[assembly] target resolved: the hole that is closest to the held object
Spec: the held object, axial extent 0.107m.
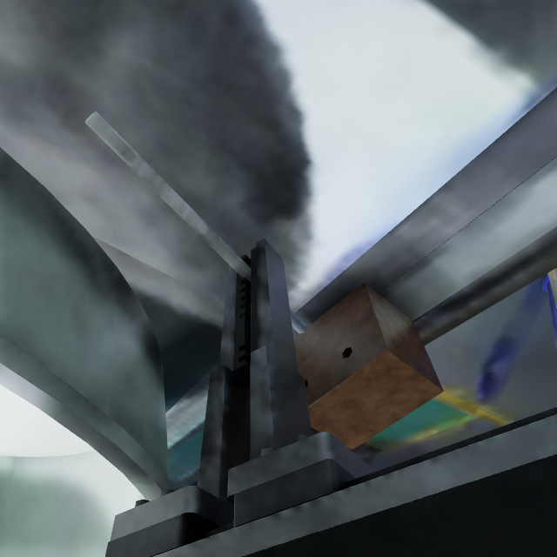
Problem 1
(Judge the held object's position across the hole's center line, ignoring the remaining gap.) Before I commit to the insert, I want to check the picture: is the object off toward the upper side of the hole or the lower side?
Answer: It's off toward the lower side in the picture.
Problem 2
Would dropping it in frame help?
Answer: No
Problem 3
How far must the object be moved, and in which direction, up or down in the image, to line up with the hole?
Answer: 2.2 mm up
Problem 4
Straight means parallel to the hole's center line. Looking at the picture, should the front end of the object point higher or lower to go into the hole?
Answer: higher
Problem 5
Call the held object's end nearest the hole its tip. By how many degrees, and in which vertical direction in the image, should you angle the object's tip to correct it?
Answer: 8° up
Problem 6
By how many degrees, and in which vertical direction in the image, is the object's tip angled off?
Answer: 8° down
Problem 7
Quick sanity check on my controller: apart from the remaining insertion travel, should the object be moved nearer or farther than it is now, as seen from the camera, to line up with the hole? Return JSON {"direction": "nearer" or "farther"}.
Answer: {"direction": "nearer"}
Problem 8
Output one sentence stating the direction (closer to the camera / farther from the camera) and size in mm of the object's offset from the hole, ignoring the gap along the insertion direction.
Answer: The object is 3.3 mm farther from the camera.
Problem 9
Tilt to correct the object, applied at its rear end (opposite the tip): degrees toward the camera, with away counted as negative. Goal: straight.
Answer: -7°
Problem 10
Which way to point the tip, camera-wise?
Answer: Toward the camera.
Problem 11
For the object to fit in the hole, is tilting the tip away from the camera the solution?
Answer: No
